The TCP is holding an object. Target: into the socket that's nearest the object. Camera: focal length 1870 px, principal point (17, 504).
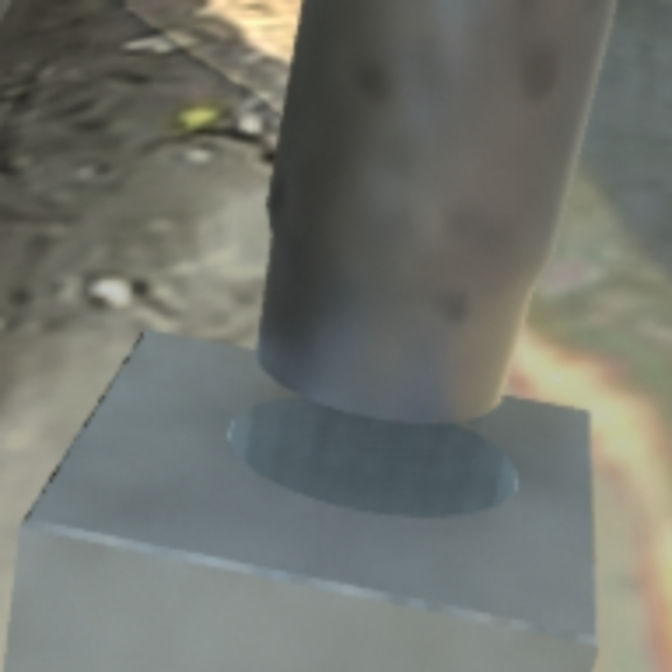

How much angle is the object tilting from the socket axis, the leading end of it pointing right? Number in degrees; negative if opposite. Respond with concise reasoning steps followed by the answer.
Leading end at (378, 371)
30 mm back along its center line: (443, 65)
If it were straight, that would be at (438, 63)
The difference has a component of 5.1 px right
At about 11.26 px/mm, that's 5.1 / 11.26 = 0.5 mm
Its tail end leans asin(0.5 / 30) = 1° that way, so its leading end points left
Final answer: -1
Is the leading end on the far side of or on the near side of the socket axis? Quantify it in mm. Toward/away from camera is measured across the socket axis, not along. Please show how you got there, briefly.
Leading end at (378, 371), socket at (372, 452)
Gap along the axis ≈ 7.8 mm
Pushed straight in, it lands at (364, 444)
Its miss has a component of 7.1 px to the far side
Scale that way ≈ 3.85 px/mm
Offset = 7.1 / 3.85 = 1.8 mm
Final answer: Far side, 1.8 mm
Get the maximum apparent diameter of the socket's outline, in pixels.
295 px
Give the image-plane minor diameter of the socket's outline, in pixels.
110 px
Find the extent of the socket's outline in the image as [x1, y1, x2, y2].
[227, 396, 518, 517]
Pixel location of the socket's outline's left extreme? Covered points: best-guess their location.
(228, 426)
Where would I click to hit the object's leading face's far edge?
(386, 329)
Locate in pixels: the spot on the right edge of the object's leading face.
(503, 395)
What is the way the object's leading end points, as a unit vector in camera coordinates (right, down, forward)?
[-0.11, 0.89, 0.45]
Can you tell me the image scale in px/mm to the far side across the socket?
3.9
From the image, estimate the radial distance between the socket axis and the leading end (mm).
2.1 mm
